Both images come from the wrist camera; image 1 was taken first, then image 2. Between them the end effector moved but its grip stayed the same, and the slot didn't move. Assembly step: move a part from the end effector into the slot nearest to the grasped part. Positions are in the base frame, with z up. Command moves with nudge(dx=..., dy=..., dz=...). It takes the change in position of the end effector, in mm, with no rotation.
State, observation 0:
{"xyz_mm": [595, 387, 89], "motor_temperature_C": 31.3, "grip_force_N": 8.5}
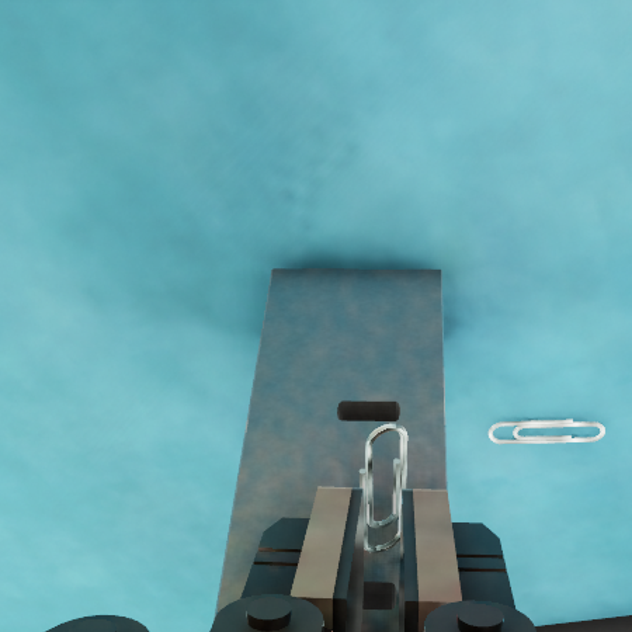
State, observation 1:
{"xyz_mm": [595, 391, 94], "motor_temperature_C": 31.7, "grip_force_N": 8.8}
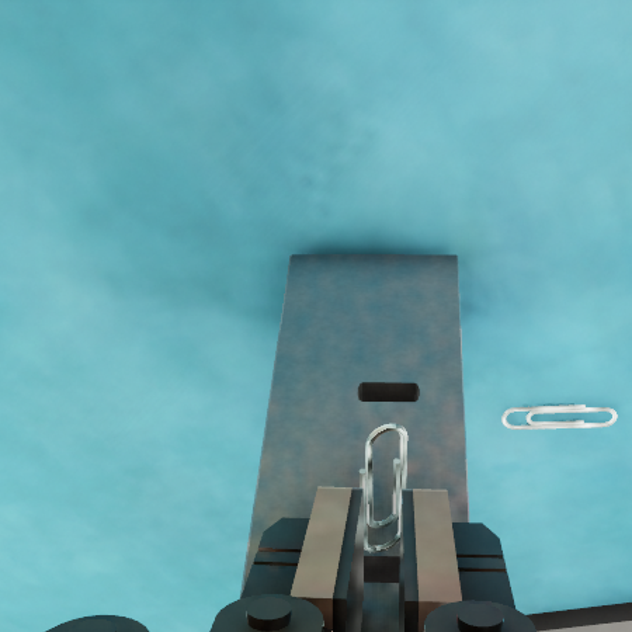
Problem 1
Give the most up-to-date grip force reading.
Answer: 8.8 N

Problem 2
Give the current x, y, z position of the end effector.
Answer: [595, 391, 94]
